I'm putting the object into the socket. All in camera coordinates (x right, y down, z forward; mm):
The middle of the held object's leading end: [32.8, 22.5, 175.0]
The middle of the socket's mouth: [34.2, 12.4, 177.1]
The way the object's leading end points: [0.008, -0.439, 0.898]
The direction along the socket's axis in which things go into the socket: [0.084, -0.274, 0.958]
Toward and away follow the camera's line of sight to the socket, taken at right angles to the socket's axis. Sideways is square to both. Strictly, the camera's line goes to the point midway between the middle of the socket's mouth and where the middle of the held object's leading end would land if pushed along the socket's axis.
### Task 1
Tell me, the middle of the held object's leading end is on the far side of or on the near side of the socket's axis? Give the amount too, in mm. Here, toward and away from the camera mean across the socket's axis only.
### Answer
8.5 mm to the far side

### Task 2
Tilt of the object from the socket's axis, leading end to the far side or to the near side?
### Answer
near side

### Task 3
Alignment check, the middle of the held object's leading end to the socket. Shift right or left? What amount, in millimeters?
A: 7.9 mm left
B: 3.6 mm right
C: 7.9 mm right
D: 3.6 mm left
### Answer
B

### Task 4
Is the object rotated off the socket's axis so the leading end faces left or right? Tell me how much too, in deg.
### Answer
1° left
